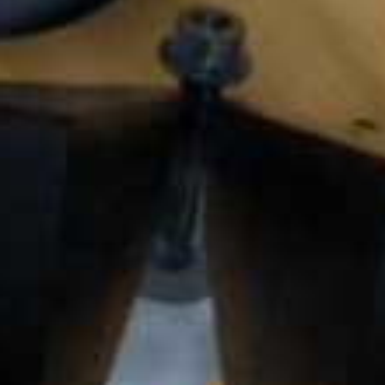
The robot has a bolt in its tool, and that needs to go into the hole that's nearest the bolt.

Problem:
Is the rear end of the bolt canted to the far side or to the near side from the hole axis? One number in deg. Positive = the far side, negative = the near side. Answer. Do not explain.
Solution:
4
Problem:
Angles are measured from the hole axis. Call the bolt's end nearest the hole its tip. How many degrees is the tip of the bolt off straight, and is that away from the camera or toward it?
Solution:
4°, toward the camera
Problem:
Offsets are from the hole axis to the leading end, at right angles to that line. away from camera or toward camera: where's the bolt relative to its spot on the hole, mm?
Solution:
away from camera, 1.9 mm
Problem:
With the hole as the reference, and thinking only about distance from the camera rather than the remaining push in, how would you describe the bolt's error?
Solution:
Further from the camera than the target
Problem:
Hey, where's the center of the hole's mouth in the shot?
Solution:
[170, 252]
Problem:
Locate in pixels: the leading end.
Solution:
[175, 231]
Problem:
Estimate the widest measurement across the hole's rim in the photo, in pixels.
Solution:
51 px
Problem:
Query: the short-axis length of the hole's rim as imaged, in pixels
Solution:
38 px
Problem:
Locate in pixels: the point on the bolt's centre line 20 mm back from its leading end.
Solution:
[194, 123]
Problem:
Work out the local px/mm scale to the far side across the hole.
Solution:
4.8
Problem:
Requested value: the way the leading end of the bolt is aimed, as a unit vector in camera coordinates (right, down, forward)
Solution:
[-0.15, 0.87, 0.47]
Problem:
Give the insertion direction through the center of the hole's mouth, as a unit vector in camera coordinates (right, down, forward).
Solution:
[-0.15, 0.84, 0.53]
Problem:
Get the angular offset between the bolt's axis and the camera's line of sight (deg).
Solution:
50°
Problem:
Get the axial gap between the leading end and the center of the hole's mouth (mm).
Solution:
2.7 mm
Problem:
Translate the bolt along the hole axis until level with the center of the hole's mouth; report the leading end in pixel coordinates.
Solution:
[173, 244]
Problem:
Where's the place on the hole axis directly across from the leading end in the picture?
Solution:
[172, 240]
